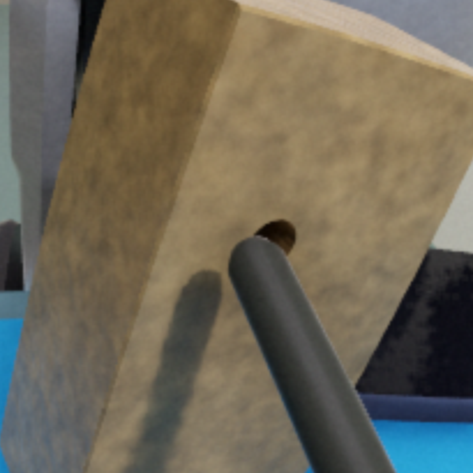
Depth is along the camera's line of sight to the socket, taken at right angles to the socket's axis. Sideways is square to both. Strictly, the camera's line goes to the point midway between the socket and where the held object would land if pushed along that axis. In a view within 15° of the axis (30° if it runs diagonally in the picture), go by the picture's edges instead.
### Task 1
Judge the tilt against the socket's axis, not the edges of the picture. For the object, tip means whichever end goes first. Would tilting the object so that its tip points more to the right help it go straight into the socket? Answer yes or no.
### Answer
no
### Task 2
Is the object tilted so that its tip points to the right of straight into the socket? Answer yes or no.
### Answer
yes
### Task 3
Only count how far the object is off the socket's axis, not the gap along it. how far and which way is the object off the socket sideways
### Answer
2.2 mm left
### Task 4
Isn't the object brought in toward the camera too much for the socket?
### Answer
Yes
